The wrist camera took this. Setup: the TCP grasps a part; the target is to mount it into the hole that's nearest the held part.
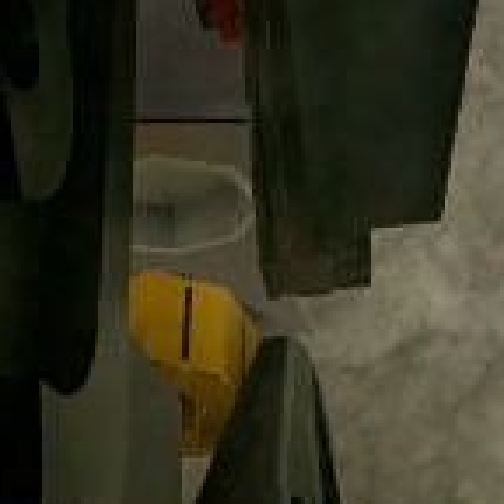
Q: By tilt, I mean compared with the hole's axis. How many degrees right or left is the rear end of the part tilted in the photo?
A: 5° left.
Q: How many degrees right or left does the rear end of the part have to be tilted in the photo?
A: 5° right.
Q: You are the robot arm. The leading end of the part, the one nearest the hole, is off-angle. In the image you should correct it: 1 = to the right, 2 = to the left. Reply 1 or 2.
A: 2
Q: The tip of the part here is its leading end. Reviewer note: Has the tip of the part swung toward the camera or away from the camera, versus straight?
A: The tip has swung 15° away from the camera.
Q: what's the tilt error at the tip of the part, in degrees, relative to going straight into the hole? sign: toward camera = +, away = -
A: -15°
